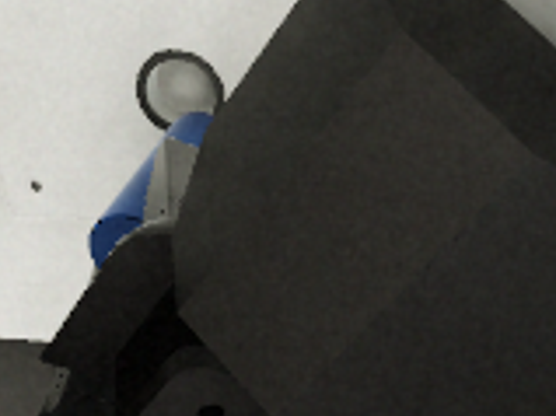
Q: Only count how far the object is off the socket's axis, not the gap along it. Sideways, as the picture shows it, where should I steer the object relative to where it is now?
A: Further left
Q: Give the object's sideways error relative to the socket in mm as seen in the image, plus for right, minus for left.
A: +6 mm
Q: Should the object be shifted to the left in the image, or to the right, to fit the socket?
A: It should be shifted to the left.
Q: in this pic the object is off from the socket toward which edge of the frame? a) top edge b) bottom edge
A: b
